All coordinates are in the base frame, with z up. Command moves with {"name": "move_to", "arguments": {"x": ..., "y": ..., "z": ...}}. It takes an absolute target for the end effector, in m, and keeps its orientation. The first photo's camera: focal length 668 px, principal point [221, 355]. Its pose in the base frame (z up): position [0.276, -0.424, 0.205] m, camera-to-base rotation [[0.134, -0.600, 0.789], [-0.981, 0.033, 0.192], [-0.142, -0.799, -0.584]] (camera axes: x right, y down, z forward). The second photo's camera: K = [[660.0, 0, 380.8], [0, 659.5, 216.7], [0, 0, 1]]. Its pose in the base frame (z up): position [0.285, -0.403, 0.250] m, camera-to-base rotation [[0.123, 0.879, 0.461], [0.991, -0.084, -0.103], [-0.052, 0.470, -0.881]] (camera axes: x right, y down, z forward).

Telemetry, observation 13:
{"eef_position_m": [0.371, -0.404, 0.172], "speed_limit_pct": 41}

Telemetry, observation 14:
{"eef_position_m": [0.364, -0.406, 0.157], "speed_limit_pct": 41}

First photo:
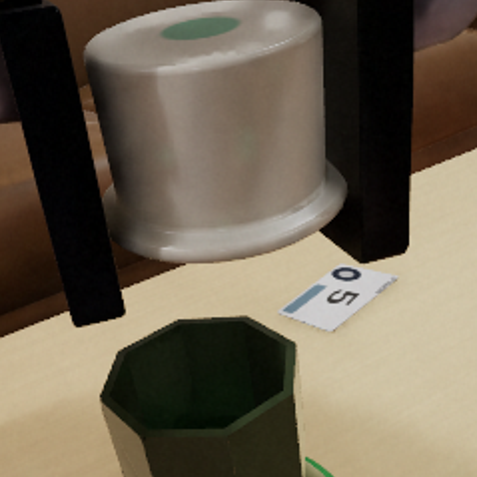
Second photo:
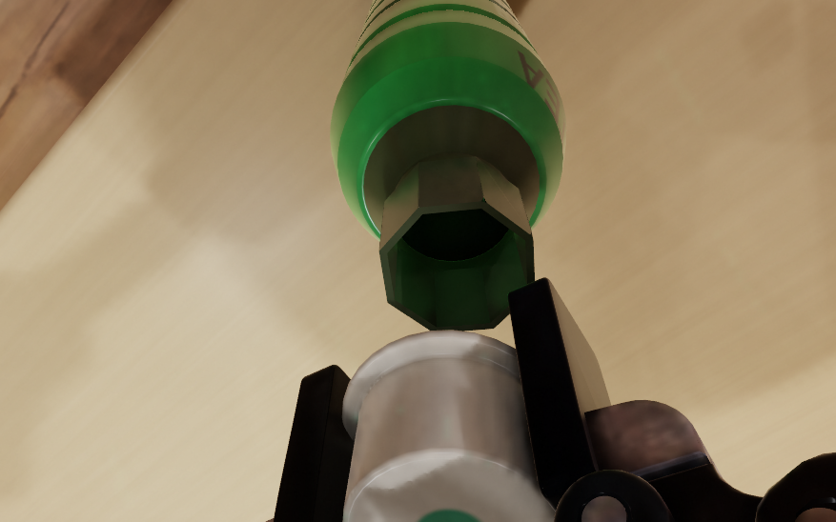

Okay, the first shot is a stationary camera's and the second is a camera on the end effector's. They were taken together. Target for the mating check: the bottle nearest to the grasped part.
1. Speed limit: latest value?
41%
